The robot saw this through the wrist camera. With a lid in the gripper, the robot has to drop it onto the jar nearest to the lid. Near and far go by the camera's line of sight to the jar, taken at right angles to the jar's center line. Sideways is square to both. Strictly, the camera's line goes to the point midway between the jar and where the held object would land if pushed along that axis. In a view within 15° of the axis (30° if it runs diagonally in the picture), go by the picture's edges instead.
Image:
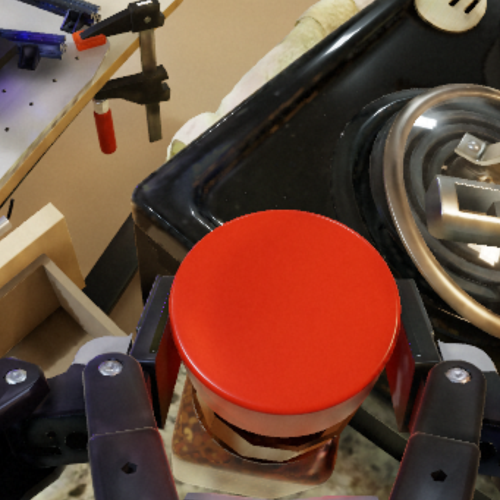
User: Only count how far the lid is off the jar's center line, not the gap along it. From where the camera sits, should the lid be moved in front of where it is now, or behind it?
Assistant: in front

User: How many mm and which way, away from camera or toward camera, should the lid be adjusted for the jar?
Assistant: 3.3 mm toward the camera.

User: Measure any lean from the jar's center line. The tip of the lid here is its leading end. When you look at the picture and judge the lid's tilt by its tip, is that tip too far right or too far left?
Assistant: The tip is too far right.

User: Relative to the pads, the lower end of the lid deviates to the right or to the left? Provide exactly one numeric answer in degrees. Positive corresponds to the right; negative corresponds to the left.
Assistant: 0
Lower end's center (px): (283, 344)
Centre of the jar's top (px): (286, 367)
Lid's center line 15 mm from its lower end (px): (284, 324)
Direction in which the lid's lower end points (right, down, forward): [0.04, 0.63, 0.77]
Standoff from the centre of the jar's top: 6.5 mm
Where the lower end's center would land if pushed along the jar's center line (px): (279, 351)
